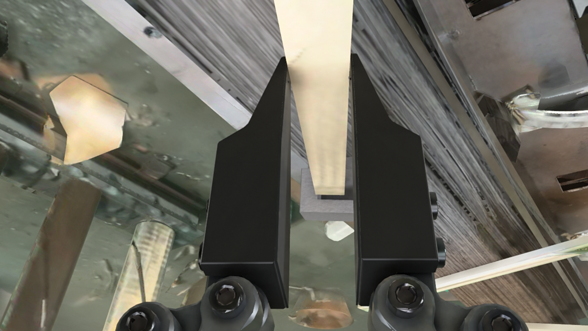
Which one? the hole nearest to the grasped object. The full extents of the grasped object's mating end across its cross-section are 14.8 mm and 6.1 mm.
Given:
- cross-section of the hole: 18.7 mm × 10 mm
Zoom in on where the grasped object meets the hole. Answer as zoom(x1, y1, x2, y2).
zoom(290, 130, 390, 230)
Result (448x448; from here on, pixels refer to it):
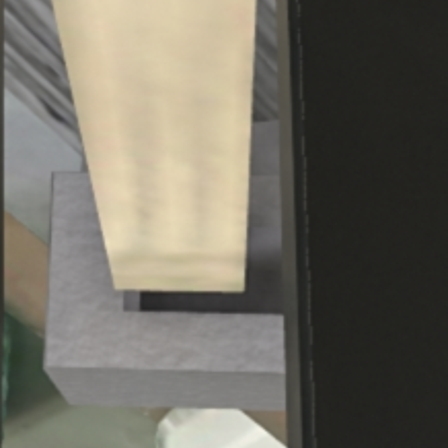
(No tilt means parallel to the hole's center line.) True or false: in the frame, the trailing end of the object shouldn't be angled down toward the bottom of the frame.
False
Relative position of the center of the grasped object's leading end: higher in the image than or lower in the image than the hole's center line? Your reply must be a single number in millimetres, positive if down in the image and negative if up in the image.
0
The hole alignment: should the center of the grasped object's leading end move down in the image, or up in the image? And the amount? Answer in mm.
0 mm
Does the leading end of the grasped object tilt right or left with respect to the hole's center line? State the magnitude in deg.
left, 1.5°
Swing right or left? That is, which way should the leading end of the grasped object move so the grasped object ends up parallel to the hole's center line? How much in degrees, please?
right, 1.5°
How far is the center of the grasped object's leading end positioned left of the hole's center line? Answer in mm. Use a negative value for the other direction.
+3
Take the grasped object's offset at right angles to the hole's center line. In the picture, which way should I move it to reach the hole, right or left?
right
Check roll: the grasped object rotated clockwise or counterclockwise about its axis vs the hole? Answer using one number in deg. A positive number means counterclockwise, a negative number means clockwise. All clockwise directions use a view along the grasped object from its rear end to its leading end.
+0.8
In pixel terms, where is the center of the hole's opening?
[205, 269]
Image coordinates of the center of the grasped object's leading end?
[180, 264]
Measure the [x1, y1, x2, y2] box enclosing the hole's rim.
[122, 224, 289, 315]
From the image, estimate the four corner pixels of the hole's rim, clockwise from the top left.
[125, 224], [289, 227], [288, 315], [122, 311]
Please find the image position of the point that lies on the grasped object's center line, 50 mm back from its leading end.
[173, 140]
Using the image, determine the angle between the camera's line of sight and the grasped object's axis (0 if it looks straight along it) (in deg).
13.0°
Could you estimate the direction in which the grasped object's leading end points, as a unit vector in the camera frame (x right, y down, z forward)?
[0.08, 0.27, 0.96]
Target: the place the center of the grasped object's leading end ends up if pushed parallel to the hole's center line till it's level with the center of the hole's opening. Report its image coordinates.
[181, 269]
